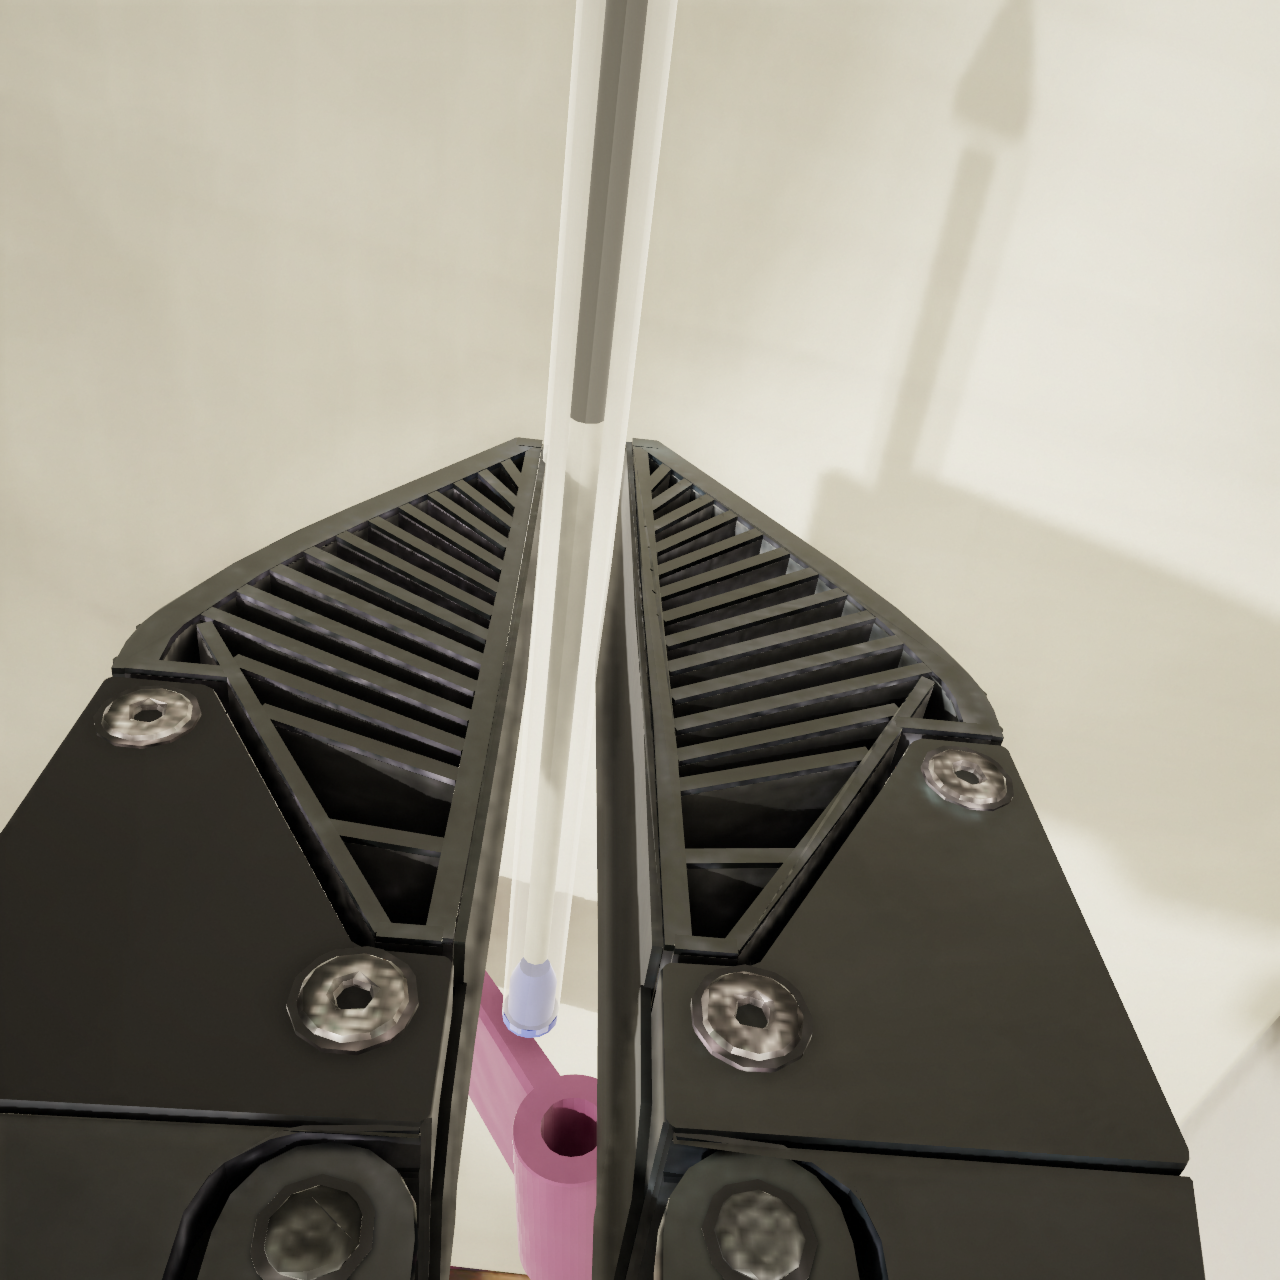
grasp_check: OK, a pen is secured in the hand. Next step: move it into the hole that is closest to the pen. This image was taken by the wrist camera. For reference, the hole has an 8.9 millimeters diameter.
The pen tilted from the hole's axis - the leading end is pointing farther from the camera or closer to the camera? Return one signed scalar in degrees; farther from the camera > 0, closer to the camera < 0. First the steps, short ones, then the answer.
Leading end at (529, 1018)
50 mm back along its center line: (557, 730)
If it were straight, that would be at (519, 728)
The difference has a component of 2.4 px closer to the camera
At about 5.56 px/mm, that's 2.4 / 5.56 = 0.4 mm
Its back end leans asin(0.4 / 50) = 0° that way
Answer: 0

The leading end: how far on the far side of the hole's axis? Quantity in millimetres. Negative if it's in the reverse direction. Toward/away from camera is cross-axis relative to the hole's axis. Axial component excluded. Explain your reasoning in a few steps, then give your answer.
Leading end at (529, 1018), hole at (572, 1126)
Gap along the axis ≈ 13.7 mm
Pushed straight in, it lands at (532, 1080)
Its miss has a component of 48.2 px farther from the camera
Scale that way ≈ 6.43 px/mm
Offset = 48.2 / 6.43 = 7.5 mm
Answer: +7.5

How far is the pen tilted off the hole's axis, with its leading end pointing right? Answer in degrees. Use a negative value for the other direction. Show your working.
Leading end at (529, 1018)
50 mm back along its center line: (557, 730)
If it were straight, that would be at (519, 728)
The difference has a component of 37.6 px right
At about 9.05 px/mm, that's 37.6 / 9.05 = 4.2 mm
Its back end leans asin(4.2 / 50) = 5° that way, so its leading end points left
Answer: -5

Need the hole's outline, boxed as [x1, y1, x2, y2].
[540, 1098, 604, 1156]

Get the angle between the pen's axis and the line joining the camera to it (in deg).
37°

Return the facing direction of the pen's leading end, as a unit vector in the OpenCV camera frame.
[-0.12, 0.83, 0.55]

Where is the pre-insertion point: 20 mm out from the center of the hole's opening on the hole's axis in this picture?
(572, 1034)

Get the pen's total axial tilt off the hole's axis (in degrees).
5°
